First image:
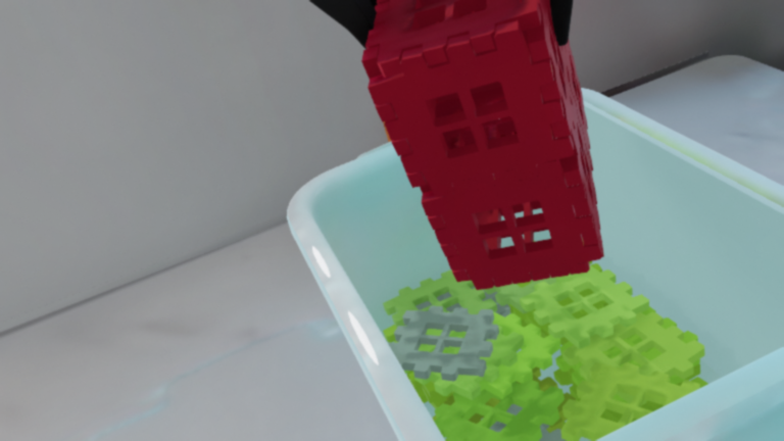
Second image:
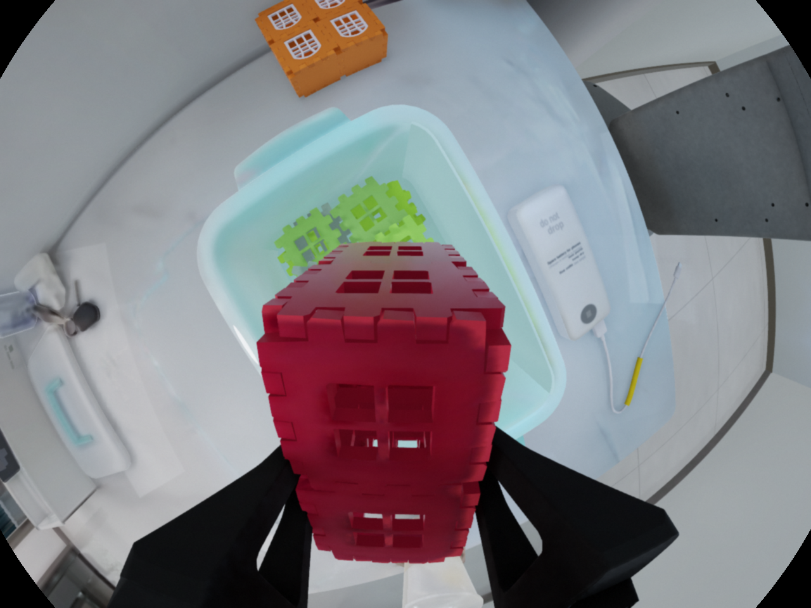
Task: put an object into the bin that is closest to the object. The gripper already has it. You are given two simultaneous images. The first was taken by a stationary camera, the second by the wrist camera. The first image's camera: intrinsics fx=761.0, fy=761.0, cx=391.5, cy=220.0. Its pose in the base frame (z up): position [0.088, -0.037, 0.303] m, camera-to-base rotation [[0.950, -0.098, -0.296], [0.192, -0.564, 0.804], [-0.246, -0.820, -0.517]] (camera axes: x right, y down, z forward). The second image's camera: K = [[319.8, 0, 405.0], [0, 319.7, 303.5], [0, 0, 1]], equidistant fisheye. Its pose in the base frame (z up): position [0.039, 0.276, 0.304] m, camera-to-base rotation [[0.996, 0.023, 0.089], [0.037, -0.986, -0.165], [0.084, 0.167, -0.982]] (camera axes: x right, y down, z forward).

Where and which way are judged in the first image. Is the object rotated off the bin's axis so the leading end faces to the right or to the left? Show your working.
Leading end at (528, 190)
50 mm back along its center line: (495, 91)
If it were straight, that would be at (508, 77)
The difference has a component of 14.6 px to the left
At about 2.73 px/mm, that's 14.6 / 2.73 = 5.3 mm
Its back end leans asin(5.3 / 50) = 6° that way, so its leading end points to the right
Final answer: right

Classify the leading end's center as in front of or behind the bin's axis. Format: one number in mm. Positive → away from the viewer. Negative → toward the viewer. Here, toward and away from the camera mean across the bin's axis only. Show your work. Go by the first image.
The first image: leading end at (528, 190), bin at (531, 223)
The second image: leading end at (396, 335), bin at (392, 328)
Let g be the gap along the axis, d the offset away from the first image's camera, and s the offset to the right in the first image
s ≈ 1.5 mm
In the first image it looks 13.7 mm out along the axis: 0.83 g + 0.56 d = 13.7
In the second image it looks 4.0 mm out along the axis: 0.25 g - 0.97 d + 0.06 s = 4.0
Solving: g = 16.4 mm, d = 0.2 mm
Final answer: 0.2

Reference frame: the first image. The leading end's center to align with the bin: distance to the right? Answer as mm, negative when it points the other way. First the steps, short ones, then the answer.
Leading end at (528, 190), bin at (531, 223)
Gap along the axis ≈ 16.5 mm
Pushed straight in, it lands at (534, 223)
Its miss has a component of 3.6 px to the right
Scale that way ≈ 2.42 px/mm
Offset = 3.6 / 2.42 = 1.5 mm
Final answer: -1.5

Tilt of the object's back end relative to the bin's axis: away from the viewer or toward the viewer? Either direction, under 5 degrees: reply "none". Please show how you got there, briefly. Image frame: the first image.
If it were straight, the object would be seen about 59° from end-on
It's seen about 50° from end-on
Its back end leans 59 - 50 = 9° toward the viewer, so its leading end points away from the viewer
Final answer: toward
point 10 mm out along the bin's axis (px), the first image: (527, 204)
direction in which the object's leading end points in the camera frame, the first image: [0.35, 0.70, 0.62]
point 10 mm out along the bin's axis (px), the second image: (393, 332)
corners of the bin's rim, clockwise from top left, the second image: (195, 241), (416, 104), (564, 397), (376, 500)
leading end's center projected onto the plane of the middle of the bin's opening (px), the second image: (395, 328)

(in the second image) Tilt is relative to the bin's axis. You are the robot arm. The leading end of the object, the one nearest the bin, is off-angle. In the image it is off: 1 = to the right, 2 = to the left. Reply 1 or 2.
1

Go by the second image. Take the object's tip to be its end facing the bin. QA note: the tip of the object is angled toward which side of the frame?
Right

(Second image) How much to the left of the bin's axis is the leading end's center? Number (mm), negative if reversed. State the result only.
-1.5

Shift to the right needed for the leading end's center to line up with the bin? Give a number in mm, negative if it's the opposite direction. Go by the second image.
-1.5
